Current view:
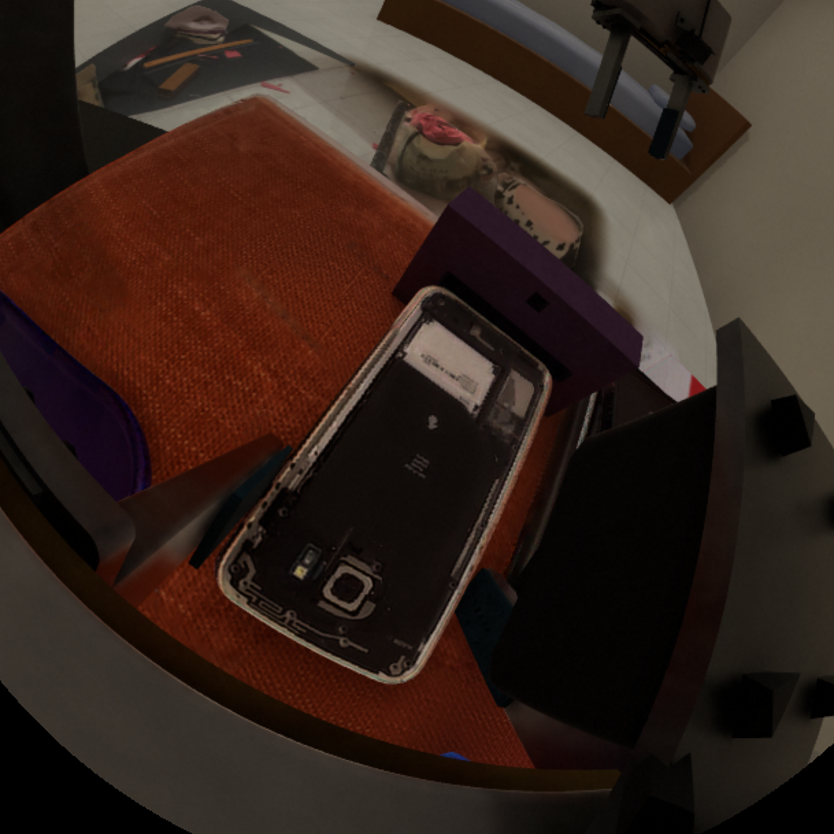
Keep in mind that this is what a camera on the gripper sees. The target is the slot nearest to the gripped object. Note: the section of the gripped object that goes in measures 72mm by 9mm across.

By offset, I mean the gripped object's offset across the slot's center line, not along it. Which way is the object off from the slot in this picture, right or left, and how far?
Left, 5.2 mm
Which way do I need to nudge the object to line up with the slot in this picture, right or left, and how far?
Right, 5.2 mm
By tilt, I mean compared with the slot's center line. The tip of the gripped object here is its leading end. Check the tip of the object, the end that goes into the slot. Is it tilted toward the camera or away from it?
Toward the camera
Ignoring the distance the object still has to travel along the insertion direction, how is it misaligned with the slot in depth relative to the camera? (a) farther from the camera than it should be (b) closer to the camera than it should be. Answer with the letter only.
a
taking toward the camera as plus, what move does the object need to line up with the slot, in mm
+1.8 mm
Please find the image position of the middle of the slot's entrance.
(506, 329)
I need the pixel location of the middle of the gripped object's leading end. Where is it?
(492, 330)
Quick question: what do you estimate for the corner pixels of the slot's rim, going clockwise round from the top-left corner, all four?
(446, 269), (574, 374), (559, 383), (436, 283)
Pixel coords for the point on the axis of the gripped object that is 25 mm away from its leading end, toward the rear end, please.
(469, 371)
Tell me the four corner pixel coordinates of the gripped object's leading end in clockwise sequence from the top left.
(441, 282), (550, 367), (538, 374), (433, 293)
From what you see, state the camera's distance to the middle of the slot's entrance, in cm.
17.5 cm
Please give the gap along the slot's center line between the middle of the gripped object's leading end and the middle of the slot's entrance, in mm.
3.1
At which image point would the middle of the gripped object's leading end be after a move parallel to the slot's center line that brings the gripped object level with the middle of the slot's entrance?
(495, 326)
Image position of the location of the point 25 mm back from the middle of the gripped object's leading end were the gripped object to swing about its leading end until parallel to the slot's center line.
(469, 369)
